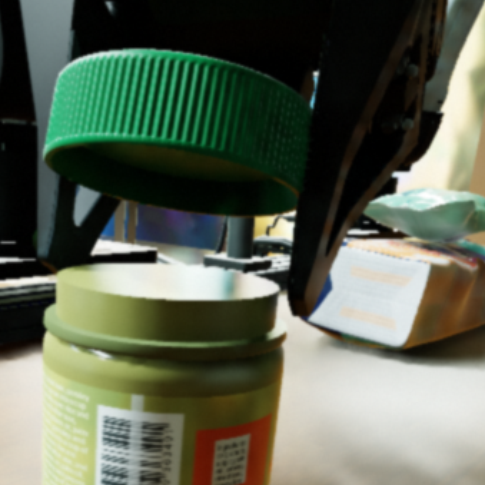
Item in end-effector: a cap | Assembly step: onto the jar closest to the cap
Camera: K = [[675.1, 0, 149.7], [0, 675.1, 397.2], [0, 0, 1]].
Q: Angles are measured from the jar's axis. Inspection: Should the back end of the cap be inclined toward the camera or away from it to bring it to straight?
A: The back end should be inclined 14° toward the camera.
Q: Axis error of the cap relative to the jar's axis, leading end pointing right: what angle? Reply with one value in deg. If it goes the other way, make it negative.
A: -6
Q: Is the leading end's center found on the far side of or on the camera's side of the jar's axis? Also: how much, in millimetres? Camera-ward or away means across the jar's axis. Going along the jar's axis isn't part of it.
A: Hard to tell from this view: somewhere between 8 mm to the camera's side and 3 mm to the far side. A closer look or another angle would help.
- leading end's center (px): [173, 185]
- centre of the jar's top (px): [167, 279]
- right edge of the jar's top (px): [279, 285]
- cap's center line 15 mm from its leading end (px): [183, 126]
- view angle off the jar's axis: 81°
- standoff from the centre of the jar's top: 24 mm
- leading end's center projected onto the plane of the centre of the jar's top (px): [167, 279]
